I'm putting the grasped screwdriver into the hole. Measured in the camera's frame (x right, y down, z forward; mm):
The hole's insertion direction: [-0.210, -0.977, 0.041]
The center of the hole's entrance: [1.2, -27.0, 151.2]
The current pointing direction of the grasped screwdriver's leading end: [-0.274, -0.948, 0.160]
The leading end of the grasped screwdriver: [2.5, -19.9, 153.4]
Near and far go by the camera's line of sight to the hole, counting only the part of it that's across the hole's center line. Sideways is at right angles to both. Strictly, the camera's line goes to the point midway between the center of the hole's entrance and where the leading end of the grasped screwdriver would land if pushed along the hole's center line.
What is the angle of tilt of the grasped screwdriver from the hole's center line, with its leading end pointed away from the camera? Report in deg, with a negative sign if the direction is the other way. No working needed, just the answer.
+7
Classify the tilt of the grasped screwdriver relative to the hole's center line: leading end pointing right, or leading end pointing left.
left
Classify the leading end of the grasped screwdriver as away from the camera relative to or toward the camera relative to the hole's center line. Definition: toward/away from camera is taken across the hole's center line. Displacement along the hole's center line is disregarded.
away
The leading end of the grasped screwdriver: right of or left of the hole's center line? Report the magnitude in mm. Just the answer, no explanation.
0 mm
